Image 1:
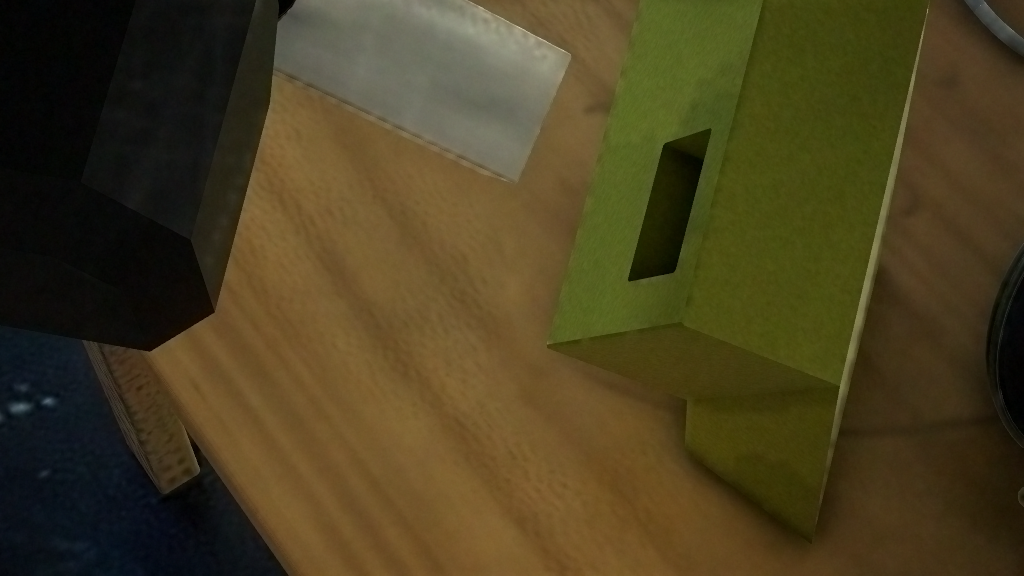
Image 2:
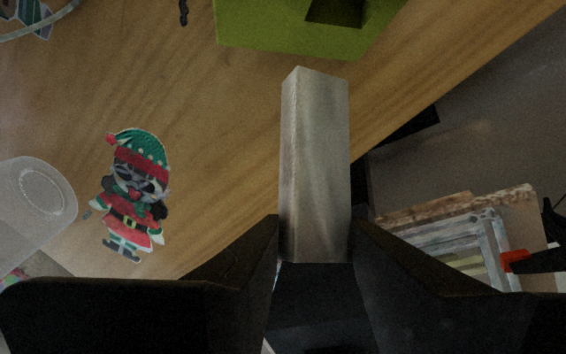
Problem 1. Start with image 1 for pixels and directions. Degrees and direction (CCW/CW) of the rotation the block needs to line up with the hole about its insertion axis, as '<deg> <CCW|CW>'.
14 CCW
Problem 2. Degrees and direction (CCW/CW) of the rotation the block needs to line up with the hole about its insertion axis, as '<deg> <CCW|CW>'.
14 CCW
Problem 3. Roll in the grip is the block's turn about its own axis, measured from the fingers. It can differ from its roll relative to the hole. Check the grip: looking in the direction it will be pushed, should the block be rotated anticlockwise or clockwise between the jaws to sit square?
It should be rotated anticlockwise between the jaws.
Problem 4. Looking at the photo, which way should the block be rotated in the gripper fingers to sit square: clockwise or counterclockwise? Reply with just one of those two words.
counterclockwise
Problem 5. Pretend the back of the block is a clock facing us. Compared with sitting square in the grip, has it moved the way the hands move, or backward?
It has moved the way the hands move, 25°.
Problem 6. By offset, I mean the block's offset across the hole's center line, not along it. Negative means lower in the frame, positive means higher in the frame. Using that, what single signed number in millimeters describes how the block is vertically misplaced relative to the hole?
+4.9 mm
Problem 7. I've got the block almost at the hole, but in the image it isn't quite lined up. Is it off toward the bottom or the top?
top
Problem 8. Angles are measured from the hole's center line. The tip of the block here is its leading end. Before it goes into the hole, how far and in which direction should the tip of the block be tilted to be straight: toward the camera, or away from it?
6° toward the camera
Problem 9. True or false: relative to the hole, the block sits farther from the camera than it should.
True
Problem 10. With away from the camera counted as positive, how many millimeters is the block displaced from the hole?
10.9 mm
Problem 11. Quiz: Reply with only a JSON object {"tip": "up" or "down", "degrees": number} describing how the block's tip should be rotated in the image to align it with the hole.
{"tip": "up", "degrees": 3}
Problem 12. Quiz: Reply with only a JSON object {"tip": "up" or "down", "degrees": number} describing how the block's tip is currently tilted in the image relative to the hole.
{"tip": "down", "degrees": 3}
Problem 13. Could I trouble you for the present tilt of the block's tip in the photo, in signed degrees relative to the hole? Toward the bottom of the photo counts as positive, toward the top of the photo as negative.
+3°
